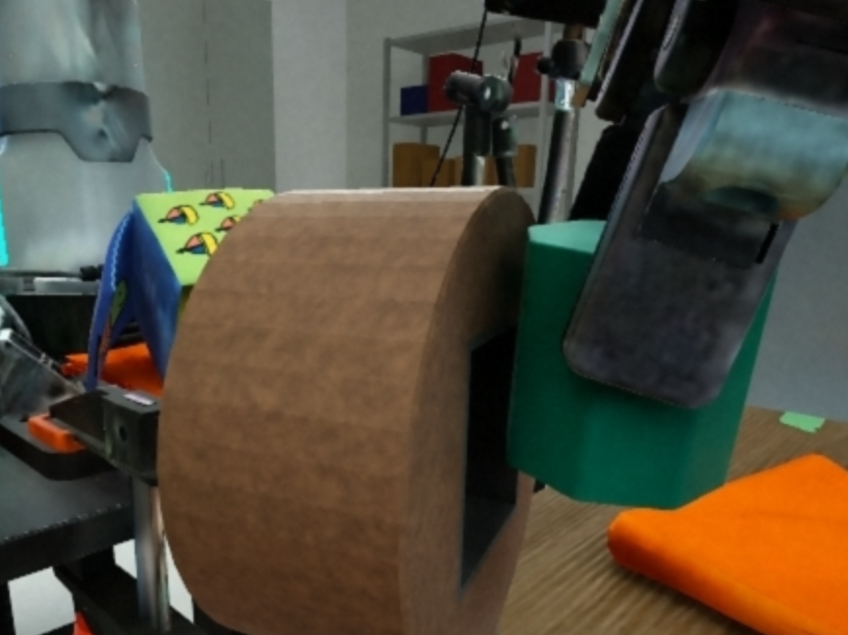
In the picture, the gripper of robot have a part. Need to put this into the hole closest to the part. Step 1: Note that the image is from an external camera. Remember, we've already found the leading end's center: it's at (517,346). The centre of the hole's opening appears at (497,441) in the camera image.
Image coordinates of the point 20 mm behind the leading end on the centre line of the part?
(633,353)
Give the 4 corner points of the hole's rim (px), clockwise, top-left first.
(471,351), (527,317), (515,505), (460,589)
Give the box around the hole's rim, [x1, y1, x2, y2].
[460, 317, 527, 589]
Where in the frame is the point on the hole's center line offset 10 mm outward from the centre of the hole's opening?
(548,449)
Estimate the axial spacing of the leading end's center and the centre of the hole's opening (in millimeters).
4 mm
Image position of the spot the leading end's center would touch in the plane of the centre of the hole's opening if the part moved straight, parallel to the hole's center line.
(495,344)
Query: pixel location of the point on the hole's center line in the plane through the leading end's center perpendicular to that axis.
(517,444)
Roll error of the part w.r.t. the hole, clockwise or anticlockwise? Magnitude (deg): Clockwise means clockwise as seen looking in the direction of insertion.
anticlockwise, 7°
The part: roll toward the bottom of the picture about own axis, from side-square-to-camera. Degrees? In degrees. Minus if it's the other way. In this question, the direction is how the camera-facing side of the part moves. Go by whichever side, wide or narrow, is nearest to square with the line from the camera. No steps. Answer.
+18
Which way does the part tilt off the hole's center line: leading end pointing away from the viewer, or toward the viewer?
toward
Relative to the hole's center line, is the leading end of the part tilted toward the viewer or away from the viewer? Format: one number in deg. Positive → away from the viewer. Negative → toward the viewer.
-15
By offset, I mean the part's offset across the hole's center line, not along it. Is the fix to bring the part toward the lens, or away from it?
Away from the lens, 11 mm.
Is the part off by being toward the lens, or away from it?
Toward the lens, 11 mm.
